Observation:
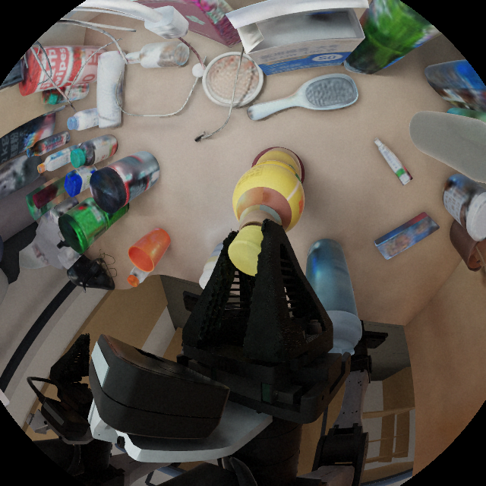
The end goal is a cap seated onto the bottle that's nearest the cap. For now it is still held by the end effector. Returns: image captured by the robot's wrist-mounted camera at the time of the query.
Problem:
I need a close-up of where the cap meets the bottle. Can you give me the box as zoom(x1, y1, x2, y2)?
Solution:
zoom(210, 200, 310, 300)
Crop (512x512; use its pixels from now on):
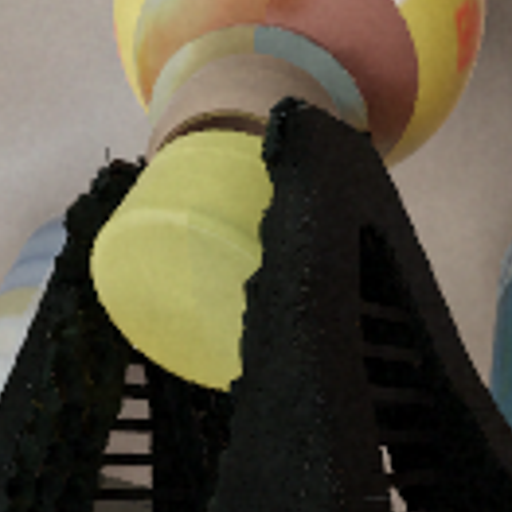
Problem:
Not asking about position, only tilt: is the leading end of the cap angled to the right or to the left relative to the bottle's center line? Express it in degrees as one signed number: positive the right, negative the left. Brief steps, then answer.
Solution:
Leading end at (249, 226)
10 mm back along its center line: (218, 275)
If it were straight, that would be at (235, 272)
The difference has a component of 15.0 px to the left
At about 8.1 px/mm, that's 15.0 / 8.1 = 1.9 mm
Its back end leans asin(1.9 / 10) = 11° that way, so its leading end points to the right
So: 11
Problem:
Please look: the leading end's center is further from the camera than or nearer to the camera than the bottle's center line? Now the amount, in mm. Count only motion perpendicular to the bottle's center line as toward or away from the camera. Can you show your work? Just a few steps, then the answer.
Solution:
Leading end at (249, 226), bottle at (236, 186)
Gap along the axis ≈ 5.9 mm
Pushed straight on, it lands at (257, 200)
Its miss has a component of 7.1 px further from the camera
Scale that way ≈ 6.0 px/mm
Offset = 7.1 / 6.0 = 1.2 mm
So: Further, 1.2 mm
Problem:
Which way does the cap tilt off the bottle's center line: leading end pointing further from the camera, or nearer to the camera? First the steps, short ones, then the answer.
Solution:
Leading end at (249, 226)
10 mm back along its center line: (218, 275)
If it were straight, that would be at (235, 272)
The difference has a component of 9.1 px further from the camera
At about 6.16 px/mm, that's 9.1 / 6.16 = 1.5 mm
Its back end leans asin(1.5 / 10) = 9° that way, so its leading end points nearer to the camera
So: Nearer
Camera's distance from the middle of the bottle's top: 13.8 cm
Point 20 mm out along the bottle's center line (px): (204, 277)
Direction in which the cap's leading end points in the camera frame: [0.44, -0.61, 0.66]
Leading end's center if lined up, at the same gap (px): (228, 211)
